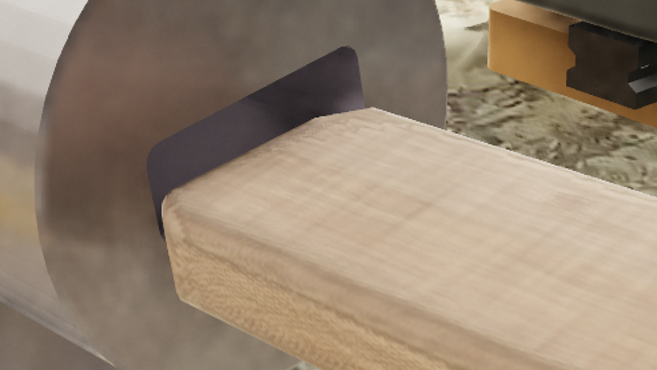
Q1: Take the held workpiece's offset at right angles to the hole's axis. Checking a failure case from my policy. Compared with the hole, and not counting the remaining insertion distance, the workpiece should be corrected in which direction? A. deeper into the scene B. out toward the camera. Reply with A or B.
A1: A
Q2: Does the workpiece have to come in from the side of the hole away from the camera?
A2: No
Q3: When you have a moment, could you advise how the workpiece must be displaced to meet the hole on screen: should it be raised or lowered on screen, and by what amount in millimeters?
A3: Raised, 8 mm
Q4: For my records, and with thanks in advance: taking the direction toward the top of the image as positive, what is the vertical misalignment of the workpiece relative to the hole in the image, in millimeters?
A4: -8 mm
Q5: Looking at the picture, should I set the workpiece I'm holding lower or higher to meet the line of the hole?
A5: higher
